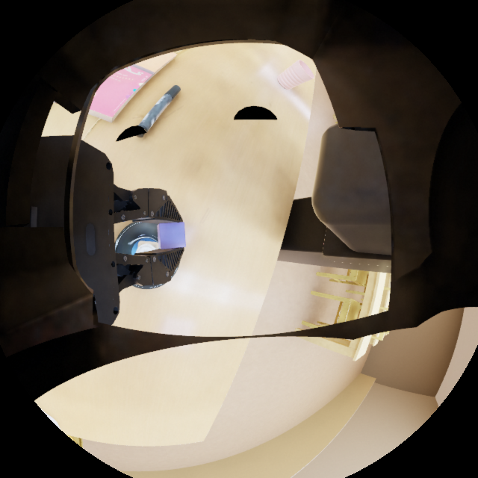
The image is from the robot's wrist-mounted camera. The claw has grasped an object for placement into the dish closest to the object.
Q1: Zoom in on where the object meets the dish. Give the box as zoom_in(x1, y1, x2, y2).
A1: zoom_in(60, 130, 250, 320)
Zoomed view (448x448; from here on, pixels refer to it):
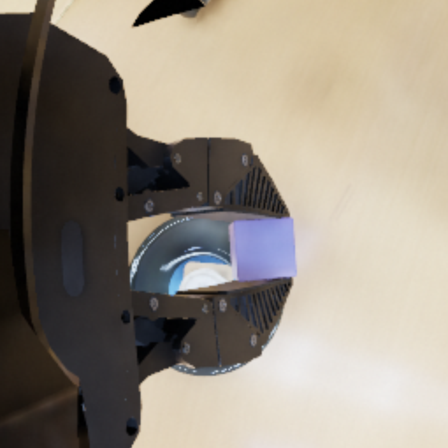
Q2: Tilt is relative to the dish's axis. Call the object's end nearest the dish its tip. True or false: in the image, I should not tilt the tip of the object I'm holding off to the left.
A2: False
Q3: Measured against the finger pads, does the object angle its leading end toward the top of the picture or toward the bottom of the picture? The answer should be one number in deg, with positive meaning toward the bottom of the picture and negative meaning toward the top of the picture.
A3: 0
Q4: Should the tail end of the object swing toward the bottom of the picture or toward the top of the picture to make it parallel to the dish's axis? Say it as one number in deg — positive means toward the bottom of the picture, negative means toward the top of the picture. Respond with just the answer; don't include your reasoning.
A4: 0
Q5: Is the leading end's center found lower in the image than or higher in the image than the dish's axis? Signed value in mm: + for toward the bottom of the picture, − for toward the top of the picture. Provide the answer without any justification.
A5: -25
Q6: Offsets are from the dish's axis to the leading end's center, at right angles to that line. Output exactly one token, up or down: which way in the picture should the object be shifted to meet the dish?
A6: down
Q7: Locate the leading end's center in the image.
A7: (257, 249)
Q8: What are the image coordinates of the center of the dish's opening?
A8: (207, 295)
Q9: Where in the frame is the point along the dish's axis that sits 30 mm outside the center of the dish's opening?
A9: (213, 301)
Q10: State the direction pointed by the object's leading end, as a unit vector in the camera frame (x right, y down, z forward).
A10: [-0.51, -0.01, 0.86]
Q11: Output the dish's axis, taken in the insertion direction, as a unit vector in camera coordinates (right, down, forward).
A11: [-0.58, -0.01, 0.82]
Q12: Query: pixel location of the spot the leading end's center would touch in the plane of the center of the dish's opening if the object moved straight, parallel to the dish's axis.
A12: (249, 249)
